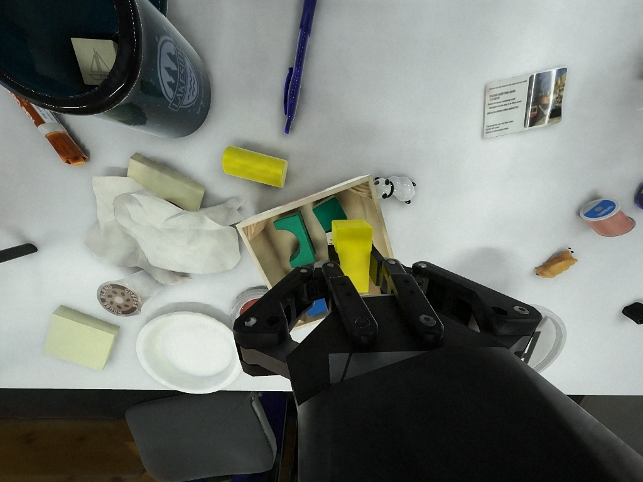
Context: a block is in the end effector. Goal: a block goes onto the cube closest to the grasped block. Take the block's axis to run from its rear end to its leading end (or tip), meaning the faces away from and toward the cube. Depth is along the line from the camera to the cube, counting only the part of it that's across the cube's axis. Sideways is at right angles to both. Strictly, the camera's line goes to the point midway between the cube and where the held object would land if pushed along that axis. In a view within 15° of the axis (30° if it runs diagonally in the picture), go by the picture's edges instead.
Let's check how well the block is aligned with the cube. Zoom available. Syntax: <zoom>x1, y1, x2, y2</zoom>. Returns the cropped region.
<zoom>290, 210, 390, 310</zoom>
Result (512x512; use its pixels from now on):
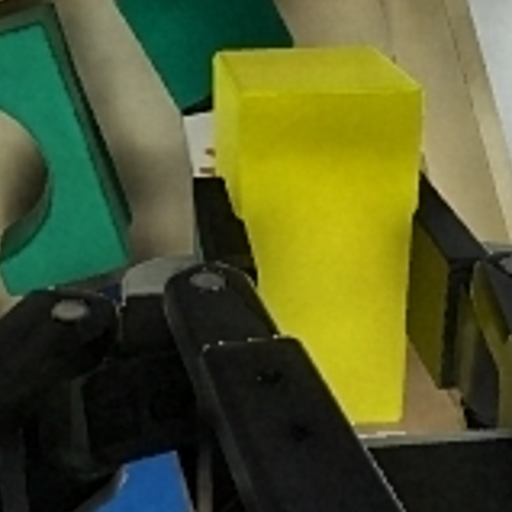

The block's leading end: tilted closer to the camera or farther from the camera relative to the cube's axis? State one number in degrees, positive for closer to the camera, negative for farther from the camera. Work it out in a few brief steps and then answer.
If it were straight, the block would be seen about 22° from end-on
It's seen about 24° from end-on
Its rear end leans 24 - 22 = 2° farther from the camera, so its leading end points closer to the camera
=> 2

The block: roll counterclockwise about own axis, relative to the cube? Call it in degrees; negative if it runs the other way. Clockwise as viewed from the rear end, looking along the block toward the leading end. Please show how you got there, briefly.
Across its leading end, its midline runs from [214, 205] to [368, 199]
Matched to the cube, that would run from [215, 216] to [367, 188]
So it's rolled about 9° clockwise
=> -9

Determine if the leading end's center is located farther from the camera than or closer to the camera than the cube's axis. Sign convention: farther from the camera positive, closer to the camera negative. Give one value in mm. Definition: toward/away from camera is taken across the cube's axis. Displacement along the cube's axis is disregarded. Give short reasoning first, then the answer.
Leading end at [291, 202], cube at [261, 167]
Gap along the axis ≈ 32.0 mm
Pushed straight on, it lands at [267, 152]
Its miss has a component of 11.0 px closer to the camera
Scale that way ≈ 4.27 px/mm
Offset = 11.0 / 4.27 = 2.6 mm
=> -2.6

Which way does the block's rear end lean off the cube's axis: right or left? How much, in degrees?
1° left

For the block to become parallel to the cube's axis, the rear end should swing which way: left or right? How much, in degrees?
1° right

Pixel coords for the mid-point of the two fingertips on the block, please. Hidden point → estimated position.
[303, 220]

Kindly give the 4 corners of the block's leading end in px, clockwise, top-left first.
[213, 50], [375, 45], [360, 338], [215, 343]

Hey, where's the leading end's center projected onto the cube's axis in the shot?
[284, 219]

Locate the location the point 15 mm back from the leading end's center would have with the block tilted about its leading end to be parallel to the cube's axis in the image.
[305, 232]
